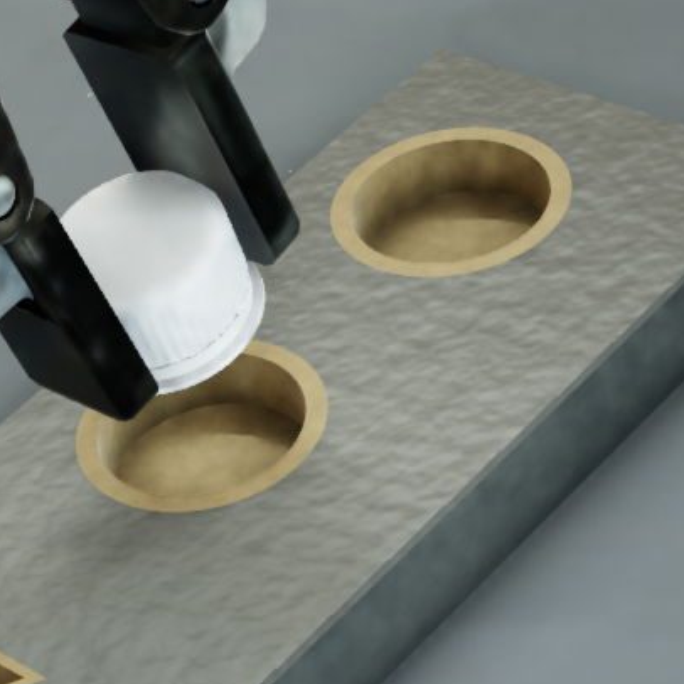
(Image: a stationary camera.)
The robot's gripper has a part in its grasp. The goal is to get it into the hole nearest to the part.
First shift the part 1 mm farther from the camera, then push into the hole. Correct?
Not yet. That move goes the wrong way. Tilt the part's top 7 degrees right and 8 degrees farther from the camera, pivoting on its leading end. Move the part 1 mm closer to the camera. Then guide it straight in.

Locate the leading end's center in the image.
(169, 317)

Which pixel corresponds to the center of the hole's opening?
(200, 422)

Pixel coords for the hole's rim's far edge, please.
(183, 357)

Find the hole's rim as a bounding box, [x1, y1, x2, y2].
[97, 352, 305, 496]

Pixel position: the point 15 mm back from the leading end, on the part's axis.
(135, 245)

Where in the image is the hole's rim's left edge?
(97, 449)

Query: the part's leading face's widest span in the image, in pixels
201 px

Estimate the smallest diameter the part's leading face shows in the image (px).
144 px

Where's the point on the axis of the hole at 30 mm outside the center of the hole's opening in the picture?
(157, 255)

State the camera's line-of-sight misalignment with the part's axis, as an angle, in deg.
44 degrees

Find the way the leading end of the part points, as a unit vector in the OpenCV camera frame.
[0.32, 0.57, 0.76]

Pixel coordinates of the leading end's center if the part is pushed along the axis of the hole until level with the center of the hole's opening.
(195, 417)

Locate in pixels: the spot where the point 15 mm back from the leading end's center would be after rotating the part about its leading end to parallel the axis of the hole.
(146, 230)

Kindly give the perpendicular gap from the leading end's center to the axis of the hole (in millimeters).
2 mm
